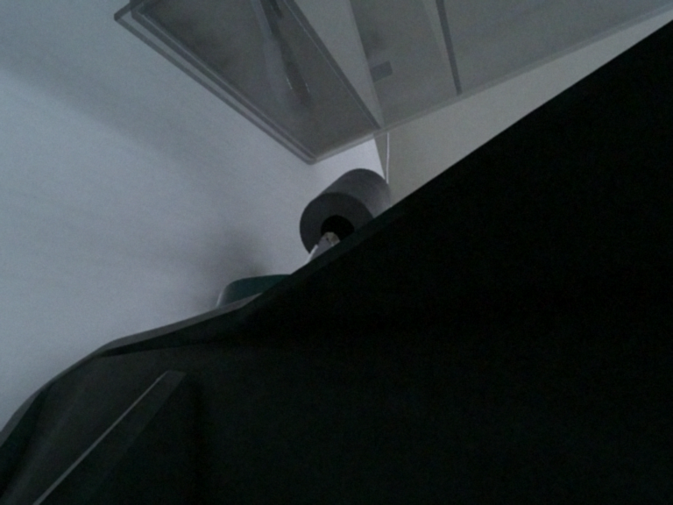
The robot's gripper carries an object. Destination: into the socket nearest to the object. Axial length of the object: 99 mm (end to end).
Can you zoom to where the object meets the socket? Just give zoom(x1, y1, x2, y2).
zoom(280, 200, 380, 300)
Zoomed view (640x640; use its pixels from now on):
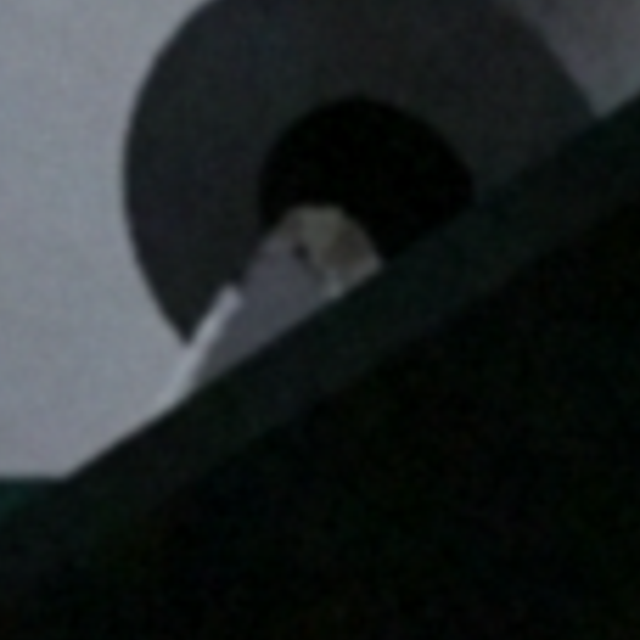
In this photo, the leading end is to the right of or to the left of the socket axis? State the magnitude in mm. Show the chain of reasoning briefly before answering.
Leading end at (336, 229), socket at (364, 207)
Gap along the axis ≈ 4.3 mm
Pushed straight in, it lands at (357, 200)
Its miss has a component of 6.8 px to the left
Scale that way ≈ 20.41 px/mm
Offset = 6.8 / 20.41 = 0.3 mm
So: 0.3 mm left
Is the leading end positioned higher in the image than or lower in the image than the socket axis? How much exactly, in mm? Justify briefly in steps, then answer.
Leading end at (336, 229), socket at (364, 207)
Gap along the axis ≈ 4.3 mm
Pushed straight in, it lands at (357, 200)
Its miss has a component of 6.9 px toward the top of the picture
Scale that way ≈ 19.82 px/mm
Offset = 6.9 / 19.82 = 0.3 mm
So: 0.3 mm higher
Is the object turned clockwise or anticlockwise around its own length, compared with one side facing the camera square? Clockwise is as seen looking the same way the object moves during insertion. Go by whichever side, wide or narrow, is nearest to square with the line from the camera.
clockwise
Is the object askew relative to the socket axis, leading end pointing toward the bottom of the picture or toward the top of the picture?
up
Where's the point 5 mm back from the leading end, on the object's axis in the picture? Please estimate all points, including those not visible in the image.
(307, 281)
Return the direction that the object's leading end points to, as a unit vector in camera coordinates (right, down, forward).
[0.24, -0.50, 0.83]
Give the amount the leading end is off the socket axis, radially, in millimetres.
0.5
